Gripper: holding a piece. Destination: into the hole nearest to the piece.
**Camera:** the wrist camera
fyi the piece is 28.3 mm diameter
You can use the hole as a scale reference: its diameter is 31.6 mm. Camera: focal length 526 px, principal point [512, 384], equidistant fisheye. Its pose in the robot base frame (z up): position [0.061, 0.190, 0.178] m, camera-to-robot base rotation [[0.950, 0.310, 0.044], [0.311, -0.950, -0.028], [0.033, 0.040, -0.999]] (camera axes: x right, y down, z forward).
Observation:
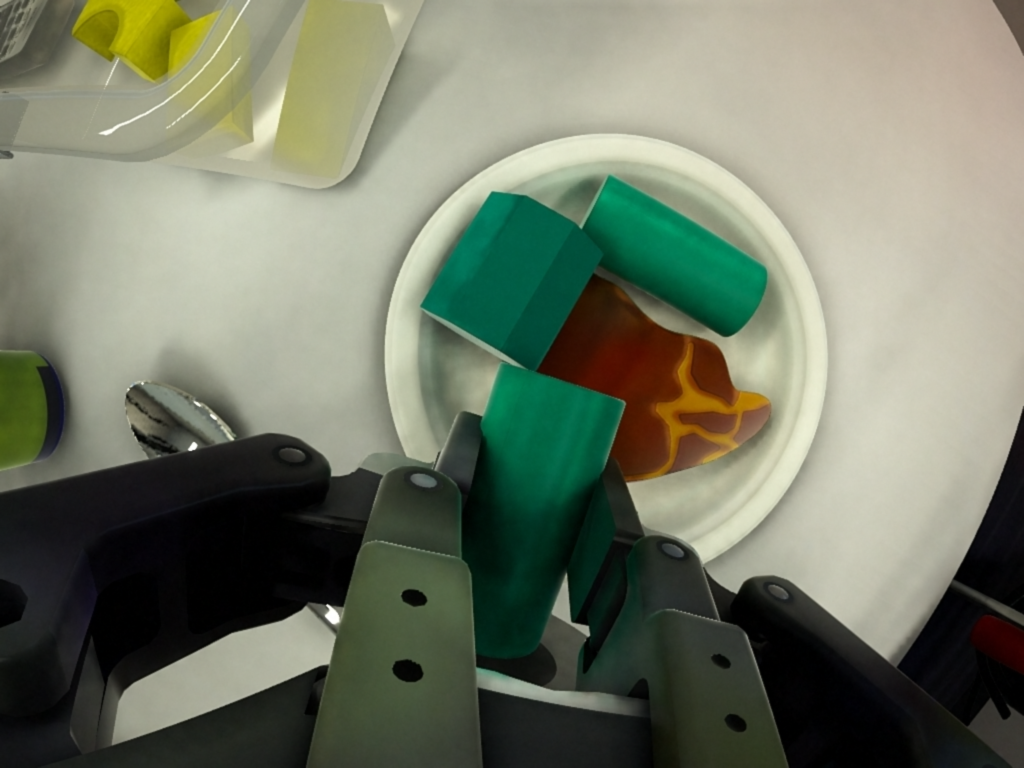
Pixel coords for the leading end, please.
[481, 625]
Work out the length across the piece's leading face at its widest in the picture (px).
121
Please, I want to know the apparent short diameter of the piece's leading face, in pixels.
54
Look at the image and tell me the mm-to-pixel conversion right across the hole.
4.3
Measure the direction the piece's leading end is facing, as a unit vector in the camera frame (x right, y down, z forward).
[-0.31, 0.95, 0.03]
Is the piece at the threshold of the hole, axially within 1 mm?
No
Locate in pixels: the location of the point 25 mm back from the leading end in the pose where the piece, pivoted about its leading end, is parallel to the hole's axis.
[514, 530]
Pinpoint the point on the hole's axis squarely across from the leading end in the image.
[499, 633]
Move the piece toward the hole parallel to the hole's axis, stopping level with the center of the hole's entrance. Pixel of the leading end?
[475, 641]
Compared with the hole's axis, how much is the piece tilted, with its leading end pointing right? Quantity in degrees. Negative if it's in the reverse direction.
0
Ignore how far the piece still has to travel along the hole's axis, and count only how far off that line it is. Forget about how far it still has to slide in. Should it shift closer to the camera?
Yes
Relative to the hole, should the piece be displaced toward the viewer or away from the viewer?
Toward the viewer
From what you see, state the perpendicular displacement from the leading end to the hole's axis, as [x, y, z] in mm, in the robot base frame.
[4.4, 0.0, 1.6]
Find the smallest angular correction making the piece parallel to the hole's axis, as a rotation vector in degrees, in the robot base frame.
[0, 0, 0]
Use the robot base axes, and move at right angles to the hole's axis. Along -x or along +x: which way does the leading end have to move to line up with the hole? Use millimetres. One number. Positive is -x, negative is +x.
-4
